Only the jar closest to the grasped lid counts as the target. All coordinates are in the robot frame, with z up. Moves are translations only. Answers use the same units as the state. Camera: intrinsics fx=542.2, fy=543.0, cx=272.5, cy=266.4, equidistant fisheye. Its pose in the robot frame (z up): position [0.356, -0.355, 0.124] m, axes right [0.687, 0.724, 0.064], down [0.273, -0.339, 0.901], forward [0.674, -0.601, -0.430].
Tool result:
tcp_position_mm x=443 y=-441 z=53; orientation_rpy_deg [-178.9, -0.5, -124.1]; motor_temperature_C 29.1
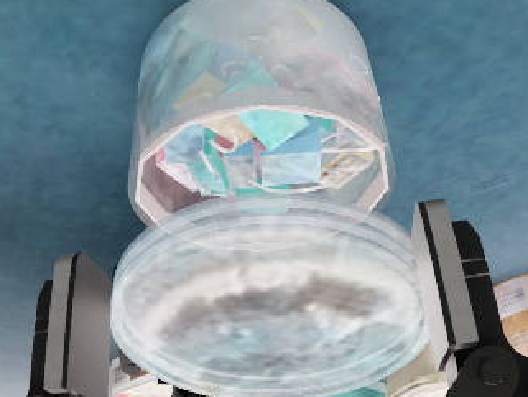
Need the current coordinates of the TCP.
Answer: x=443 y=-441 z=53

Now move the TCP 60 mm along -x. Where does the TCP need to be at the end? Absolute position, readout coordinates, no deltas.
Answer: x=383 y=-441 z=53
